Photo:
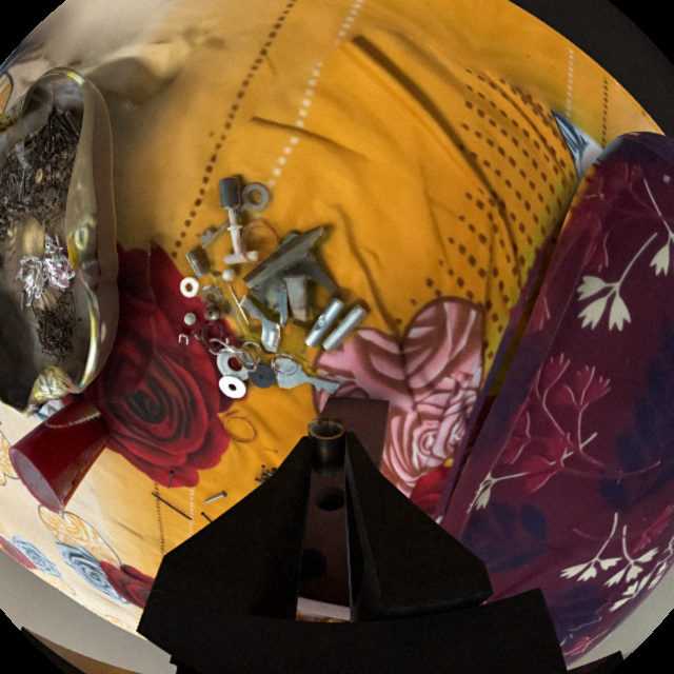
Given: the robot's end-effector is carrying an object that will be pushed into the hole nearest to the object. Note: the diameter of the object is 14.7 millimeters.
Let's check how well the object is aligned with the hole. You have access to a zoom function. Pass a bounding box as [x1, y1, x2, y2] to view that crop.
[250, 400, 400, 550]
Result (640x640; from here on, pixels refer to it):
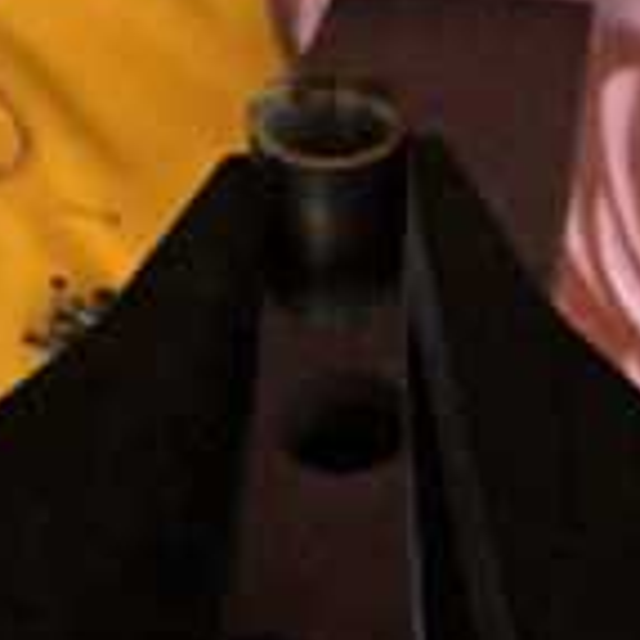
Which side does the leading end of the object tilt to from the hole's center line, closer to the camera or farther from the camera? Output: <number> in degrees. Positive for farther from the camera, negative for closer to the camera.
2
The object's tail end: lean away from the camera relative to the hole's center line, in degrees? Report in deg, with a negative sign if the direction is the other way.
-2
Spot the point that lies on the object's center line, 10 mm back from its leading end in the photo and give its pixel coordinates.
(331, 197)
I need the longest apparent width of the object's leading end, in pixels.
151
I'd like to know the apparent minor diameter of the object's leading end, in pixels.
106
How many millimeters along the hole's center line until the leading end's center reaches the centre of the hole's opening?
29.0 mm
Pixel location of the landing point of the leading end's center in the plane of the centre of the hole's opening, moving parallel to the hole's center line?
(345, 450)
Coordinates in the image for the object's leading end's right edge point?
(410, 267)
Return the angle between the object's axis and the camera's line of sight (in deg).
44
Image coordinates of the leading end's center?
(334, 271)
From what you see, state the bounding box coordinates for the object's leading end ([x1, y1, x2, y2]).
[258, 220, 409, 327]
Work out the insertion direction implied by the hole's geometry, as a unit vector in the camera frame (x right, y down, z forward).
[0.03, 0.94, 0.34]
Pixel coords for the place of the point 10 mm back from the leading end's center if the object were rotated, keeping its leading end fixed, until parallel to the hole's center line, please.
(329, 195)
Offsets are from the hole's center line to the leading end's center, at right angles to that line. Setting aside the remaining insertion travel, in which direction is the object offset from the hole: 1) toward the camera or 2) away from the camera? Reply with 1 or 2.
1
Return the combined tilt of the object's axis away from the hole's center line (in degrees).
2
